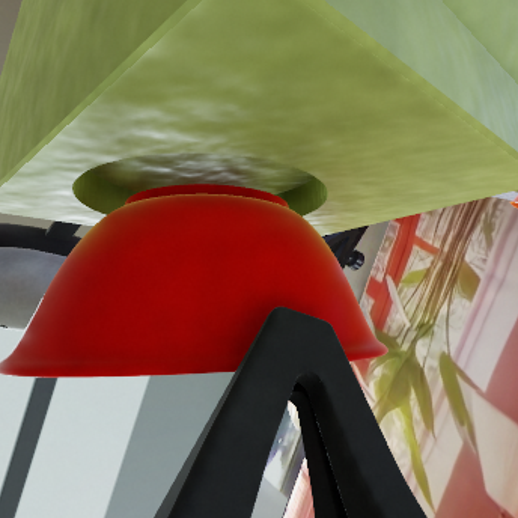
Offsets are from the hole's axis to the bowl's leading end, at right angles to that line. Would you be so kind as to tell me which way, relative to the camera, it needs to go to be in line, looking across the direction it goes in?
Toward the camera
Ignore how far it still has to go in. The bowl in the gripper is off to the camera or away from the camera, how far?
Away from the camera, 7 mm.
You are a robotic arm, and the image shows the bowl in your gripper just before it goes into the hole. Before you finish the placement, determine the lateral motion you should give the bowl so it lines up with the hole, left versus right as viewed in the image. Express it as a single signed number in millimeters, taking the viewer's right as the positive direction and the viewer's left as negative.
-1 mm
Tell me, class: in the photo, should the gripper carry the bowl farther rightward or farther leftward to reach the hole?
It should carry it farther leftward.
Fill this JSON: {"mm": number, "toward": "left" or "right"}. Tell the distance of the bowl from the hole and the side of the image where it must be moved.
{"mm": 1, "toward": "left"}
